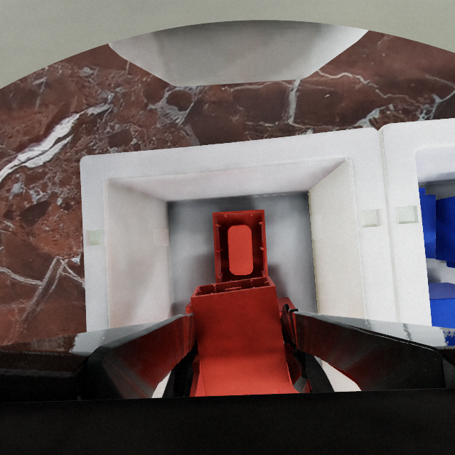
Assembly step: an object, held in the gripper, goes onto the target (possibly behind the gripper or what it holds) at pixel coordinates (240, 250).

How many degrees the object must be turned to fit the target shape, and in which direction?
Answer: 5° clockwise

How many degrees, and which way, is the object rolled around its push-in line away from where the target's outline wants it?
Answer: 5° counterclockwise.

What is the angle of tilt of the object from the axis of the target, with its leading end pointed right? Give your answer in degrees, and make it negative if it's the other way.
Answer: -4

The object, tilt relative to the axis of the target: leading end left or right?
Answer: Left

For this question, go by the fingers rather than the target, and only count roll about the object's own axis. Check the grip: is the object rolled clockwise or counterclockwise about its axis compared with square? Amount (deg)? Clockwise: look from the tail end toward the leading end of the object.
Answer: Counterclockwise, 5°

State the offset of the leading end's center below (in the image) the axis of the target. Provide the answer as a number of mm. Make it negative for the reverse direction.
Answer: +30.0

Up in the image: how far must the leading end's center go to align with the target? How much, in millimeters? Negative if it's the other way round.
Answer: +30.0

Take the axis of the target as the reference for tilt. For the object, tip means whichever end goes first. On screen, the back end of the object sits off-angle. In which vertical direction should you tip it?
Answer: Up

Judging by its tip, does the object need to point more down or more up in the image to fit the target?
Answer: down
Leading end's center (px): (239, 324)
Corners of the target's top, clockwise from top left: (211, 212), (264, 208), (269, 289), (215, 291)
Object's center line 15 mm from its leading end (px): (240, 341)
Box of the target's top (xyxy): [211, 208, 269, 291]
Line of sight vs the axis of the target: 4°
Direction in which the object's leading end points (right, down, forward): [0.03, -0.03, 1.00]

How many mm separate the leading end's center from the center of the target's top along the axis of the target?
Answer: Unclear when looking along the axis: roughly 32 to 47 mm. A side view would help.
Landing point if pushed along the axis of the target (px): (241, 300)
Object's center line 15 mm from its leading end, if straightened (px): (237, 338)
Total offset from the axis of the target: 30.0 mm
